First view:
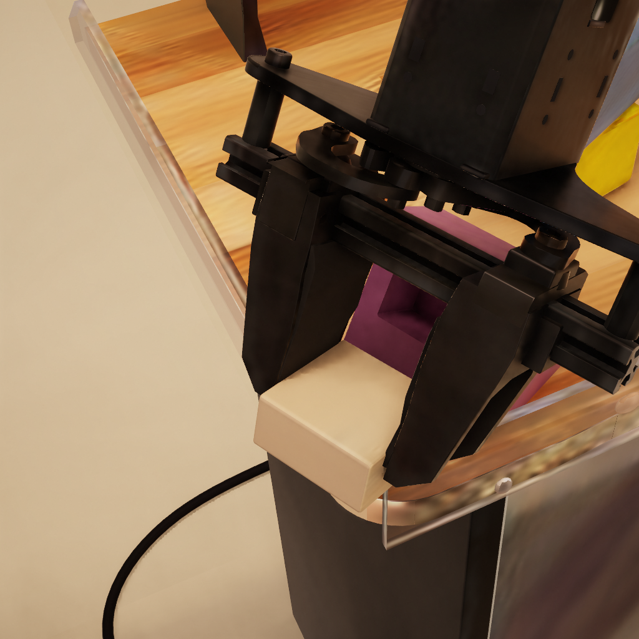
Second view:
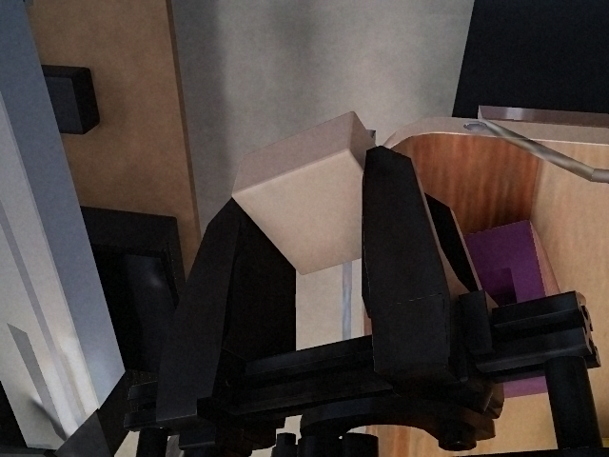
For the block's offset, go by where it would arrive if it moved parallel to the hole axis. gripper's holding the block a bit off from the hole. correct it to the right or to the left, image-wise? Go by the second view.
to the right

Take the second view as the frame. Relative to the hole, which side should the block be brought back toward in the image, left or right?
Right

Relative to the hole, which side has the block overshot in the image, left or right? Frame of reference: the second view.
Left

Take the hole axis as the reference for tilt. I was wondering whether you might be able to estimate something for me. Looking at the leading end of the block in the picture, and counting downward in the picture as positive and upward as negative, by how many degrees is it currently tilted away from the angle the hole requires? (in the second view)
+17°

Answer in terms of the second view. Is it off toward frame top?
Yes

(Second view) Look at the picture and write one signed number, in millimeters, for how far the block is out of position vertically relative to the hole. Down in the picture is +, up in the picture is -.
-8.4 mm

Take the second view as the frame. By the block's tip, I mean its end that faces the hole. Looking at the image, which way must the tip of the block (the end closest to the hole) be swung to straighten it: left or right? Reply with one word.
left

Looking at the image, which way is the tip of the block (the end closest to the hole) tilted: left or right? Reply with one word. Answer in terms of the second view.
right
